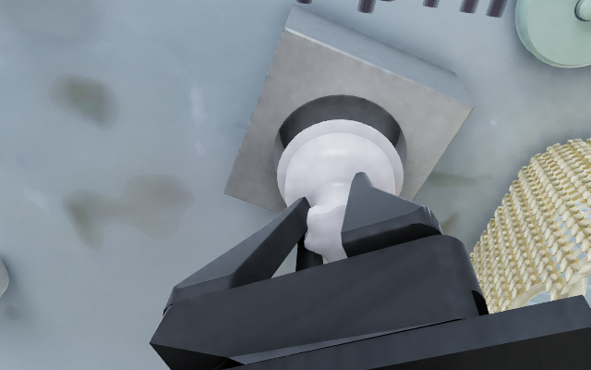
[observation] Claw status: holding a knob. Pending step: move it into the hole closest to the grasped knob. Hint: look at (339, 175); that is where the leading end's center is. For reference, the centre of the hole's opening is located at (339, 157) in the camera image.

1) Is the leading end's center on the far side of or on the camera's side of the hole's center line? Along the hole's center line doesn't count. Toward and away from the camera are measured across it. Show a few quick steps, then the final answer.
Leading end at (339, 175), hole at (339, 157)
Gap along the axis ≈ 5.2 mm
Pushed straight in, it lands at (339, 169)
Its miss has a component of 12.0 px away from the camera
Scale that way ≈ 2.0 px/mm
Offset = 12.0 / 2.0 = 6.0 mm
Answer: far side

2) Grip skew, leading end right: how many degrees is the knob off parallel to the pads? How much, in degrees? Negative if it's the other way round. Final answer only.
0

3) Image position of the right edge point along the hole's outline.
(407, 156)

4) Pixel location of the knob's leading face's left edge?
(278, 176)

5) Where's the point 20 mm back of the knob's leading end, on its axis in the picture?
(339, 201)

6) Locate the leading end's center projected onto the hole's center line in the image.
(339, 163)
